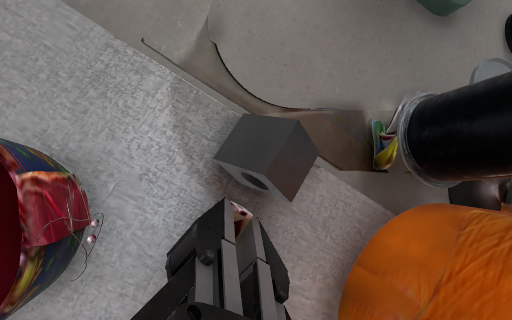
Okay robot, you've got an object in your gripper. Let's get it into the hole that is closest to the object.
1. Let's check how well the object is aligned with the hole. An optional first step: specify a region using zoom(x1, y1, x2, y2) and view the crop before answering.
zoom(200, 150, 300, 250)
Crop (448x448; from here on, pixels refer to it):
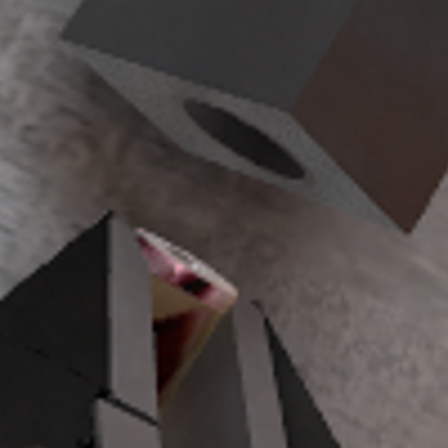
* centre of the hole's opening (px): (242, 139)
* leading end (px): (185, 257)
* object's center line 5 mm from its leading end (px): (165, 288)
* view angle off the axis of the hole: 78 degrees
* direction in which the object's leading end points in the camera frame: [0.53, -0.85, 0.08]
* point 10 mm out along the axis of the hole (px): (204, 201)
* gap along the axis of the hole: 17.4 mm
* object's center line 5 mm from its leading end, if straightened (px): (165, 288)
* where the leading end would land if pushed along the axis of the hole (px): (250, 151)
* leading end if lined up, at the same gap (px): (175, 247)
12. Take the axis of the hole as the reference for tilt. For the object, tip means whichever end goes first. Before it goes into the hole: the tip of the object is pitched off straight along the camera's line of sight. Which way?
Toward the lens
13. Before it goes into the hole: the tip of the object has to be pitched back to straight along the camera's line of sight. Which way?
Away from the lens
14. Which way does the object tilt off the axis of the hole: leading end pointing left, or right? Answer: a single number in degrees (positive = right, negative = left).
0
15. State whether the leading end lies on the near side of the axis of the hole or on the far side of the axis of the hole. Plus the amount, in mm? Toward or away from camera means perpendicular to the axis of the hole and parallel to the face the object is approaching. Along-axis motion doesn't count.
Can't tell exactly from this view: somewhere between 1.0 mm to the far side and 14.0 mm to the far side. I'd look again from closer, or from another side.
